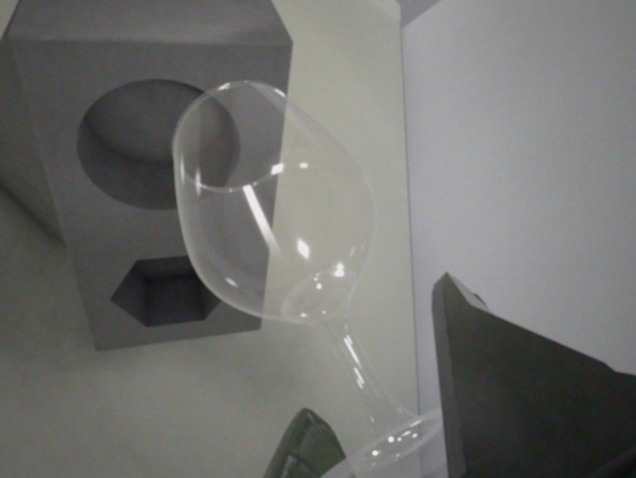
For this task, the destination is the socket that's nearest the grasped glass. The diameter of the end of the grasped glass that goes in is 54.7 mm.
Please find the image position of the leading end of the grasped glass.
[237, 139]
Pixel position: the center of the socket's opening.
[162, 151]
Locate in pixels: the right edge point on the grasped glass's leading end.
[298, 125]
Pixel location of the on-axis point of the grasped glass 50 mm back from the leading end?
[291, 240]
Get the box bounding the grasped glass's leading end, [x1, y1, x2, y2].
[171, 80, 298, 190]
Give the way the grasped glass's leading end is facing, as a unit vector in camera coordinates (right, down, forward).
[-0.40, -0.68, 0.61]
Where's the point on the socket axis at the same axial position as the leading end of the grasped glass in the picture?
[163, 164]
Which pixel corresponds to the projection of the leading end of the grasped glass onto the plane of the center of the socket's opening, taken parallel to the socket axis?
[234, 127]
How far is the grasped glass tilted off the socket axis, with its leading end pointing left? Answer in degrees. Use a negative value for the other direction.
+9
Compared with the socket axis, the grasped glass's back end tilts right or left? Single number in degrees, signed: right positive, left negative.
+9
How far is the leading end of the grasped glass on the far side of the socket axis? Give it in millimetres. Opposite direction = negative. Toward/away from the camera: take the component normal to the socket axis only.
-6.0
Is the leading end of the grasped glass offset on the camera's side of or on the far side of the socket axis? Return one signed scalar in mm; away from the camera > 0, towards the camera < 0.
-6.0
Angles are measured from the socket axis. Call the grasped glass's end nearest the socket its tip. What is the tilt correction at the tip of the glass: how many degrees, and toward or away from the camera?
3° away from the camera
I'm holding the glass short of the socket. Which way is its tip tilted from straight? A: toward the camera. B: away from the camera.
A
